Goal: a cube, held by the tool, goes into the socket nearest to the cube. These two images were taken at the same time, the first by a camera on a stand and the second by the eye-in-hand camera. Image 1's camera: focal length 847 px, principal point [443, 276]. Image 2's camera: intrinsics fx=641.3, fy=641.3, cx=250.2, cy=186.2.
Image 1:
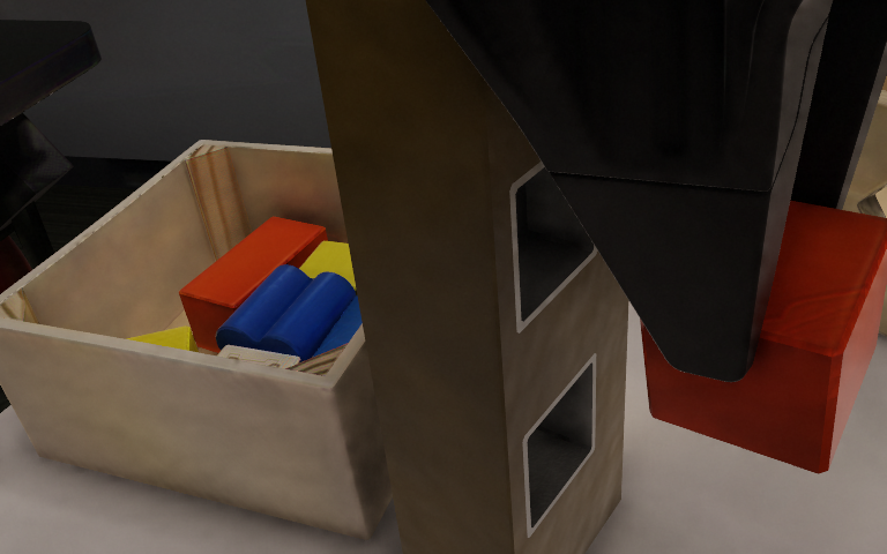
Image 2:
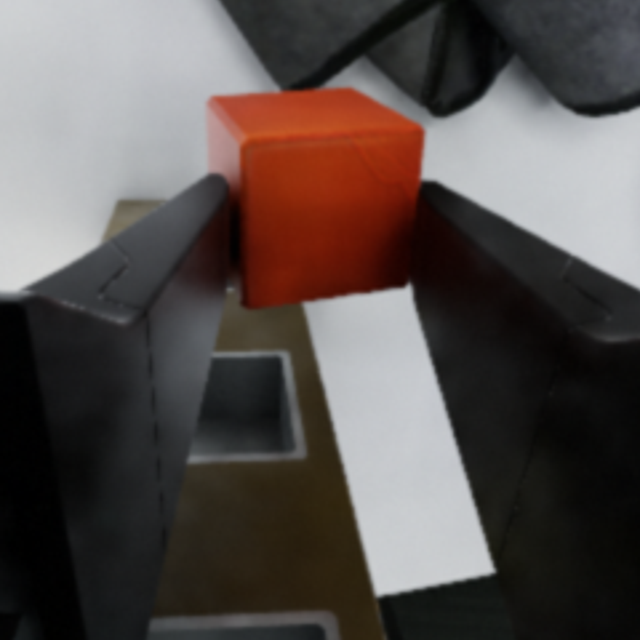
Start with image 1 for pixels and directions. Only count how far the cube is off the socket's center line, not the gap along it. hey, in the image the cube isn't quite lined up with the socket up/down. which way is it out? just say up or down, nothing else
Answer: down
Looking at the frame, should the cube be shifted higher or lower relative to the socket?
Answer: Higher
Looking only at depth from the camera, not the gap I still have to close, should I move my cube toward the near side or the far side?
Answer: Toward the far side.
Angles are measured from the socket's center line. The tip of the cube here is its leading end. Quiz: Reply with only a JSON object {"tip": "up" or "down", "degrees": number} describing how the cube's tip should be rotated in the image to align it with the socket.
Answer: {"tip": "up", "degrees": 2}
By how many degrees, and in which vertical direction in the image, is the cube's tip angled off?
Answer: 2° down
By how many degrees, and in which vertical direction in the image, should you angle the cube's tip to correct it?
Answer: 2° up
